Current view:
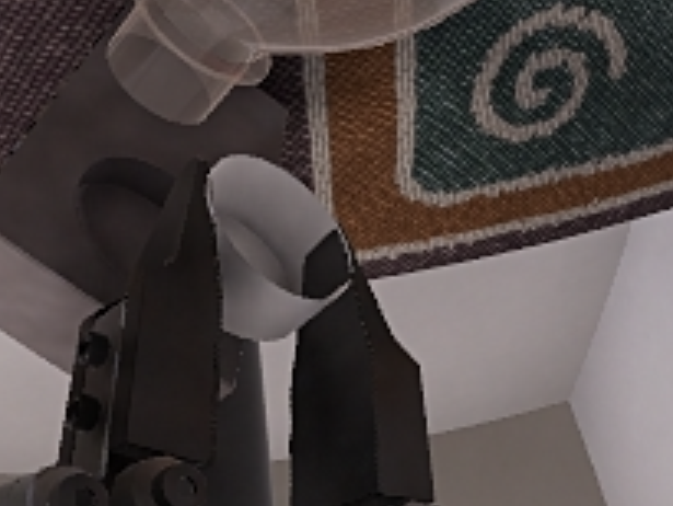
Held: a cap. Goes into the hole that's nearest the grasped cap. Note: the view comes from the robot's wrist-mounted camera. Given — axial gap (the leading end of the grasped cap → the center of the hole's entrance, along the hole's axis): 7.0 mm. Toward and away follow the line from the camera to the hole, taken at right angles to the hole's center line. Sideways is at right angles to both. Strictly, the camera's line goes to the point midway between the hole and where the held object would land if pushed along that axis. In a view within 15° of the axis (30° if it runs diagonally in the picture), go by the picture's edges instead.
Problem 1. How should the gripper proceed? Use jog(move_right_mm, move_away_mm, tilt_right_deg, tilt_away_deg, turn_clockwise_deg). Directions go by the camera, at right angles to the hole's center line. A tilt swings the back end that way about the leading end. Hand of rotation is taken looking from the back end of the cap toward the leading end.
jog(-16.6, 2.1, 0, -1, 0)
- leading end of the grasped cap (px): (231,271)
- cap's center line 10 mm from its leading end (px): (264,242)
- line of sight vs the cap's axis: 54°
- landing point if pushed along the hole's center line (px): (210,290)
